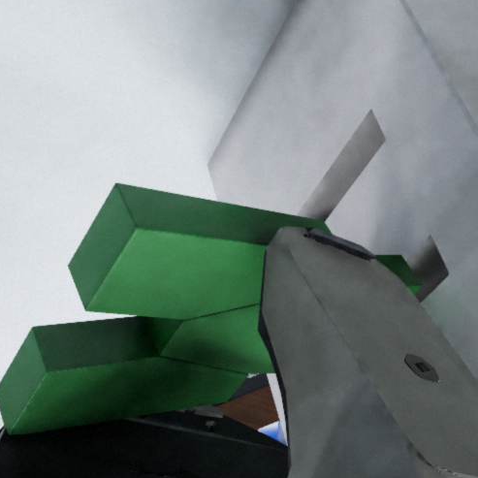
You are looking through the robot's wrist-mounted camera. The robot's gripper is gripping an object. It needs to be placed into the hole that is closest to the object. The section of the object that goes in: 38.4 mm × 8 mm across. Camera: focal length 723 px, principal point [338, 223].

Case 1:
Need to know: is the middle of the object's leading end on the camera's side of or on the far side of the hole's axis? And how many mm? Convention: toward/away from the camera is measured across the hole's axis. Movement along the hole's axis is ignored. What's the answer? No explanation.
0 mm
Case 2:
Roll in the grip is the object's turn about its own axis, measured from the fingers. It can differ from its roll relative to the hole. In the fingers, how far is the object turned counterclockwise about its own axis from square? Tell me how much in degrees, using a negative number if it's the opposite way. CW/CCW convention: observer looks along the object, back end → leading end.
9
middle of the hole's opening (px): [384, 311]
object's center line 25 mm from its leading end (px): [277, 315]
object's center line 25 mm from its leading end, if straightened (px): [258, 317]
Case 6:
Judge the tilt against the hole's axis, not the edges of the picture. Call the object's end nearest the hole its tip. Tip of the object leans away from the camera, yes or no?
Yes
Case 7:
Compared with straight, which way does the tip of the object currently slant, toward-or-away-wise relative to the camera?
Away from the camera
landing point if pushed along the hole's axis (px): [385, 313]
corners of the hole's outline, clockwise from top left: [430, 233], [449, 274], [344, 379], [331, 342]
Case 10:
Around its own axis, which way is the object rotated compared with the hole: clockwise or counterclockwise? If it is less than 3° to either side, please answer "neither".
counterclockwise
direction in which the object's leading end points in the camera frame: [0.68, 0.08, 0.73]
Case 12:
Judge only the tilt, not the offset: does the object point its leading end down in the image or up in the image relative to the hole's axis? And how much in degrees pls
0°
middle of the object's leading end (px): [372, 314]
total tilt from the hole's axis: 13°
